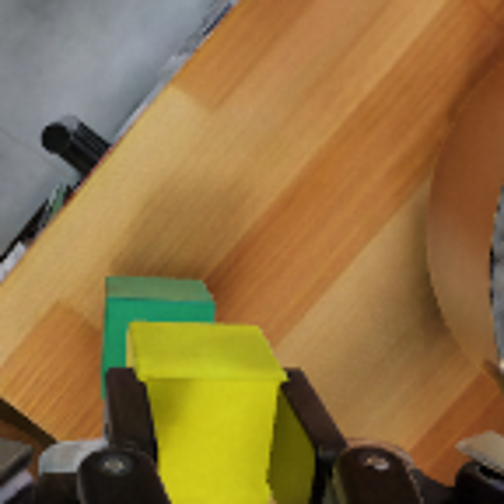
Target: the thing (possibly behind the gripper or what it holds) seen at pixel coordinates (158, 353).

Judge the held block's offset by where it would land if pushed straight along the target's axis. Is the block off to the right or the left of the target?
It's off to the right.

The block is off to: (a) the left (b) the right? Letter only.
b

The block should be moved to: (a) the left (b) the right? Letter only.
a

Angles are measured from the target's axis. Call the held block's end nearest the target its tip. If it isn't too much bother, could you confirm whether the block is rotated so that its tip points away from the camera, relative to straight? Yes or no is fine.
No

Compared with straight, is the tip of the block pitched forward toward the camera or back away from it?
The tip is pitched forward toward the camera.

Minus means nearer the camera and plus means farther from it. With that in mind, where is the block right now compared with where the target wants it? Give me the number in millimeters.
-3.0 mm

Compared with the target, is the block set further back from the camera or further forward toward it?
Further forward
